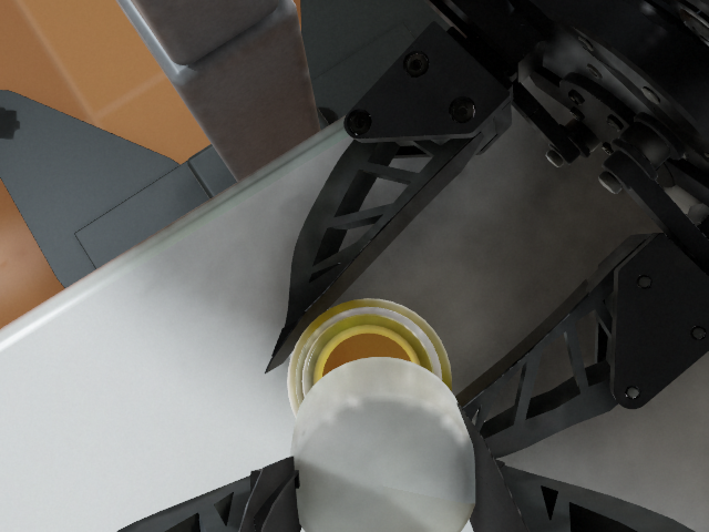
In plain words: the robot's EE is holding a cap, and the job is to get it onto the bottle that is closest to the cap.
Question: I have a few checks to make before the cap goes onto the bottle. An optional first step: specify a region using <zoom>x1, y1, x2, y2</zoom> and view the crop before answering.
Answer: <zoom>190, 212, 510, 532</zoom>
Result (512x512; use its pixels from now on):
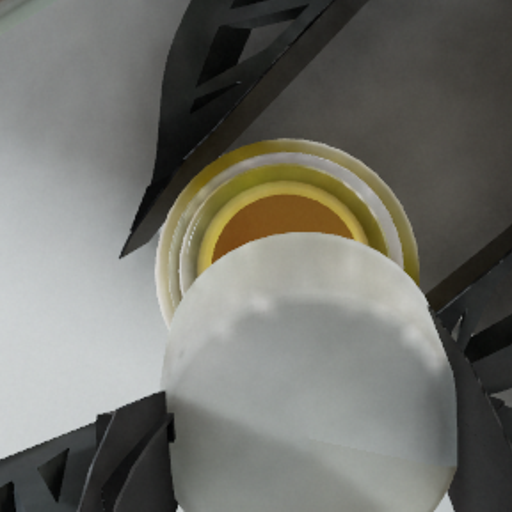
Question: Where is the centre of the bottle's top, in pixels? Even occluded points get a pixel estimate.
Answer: (290, 273)
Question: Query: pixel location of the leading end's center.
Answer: (303, 361)
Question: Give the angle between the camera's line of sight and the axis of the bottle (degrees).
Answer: 0°
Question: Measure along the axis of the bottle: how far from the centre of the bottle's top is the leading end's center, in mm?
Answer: Unclear from nearly end-on: probably 2 to 17 mm. A side view would help.
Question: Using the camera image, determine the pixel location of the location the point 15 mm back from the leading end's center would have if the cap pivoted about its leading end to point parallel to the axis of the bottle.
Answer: (304, 372)
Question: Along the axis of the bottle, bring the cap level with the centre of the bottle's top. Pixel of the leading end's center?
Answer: (302, 355)
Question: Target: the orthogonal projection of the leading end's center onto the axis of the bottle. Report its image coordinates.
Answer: (289, 273)
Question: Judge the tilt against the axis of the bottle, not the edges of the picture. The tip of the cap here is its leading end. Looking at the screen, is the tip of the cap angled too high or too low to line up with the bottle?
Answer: Too high
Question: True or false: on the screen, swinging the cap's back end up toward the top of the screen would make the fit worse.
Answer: False
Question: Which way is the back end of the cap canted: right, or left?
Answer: It's canted right.
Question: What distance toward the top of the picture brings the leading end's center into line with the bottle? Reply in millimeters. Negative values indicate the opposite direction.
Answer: +10
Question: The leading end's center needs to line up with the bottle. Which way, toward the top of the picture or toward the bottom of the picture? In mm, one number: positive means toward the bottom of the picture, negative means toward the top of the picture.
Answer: -10
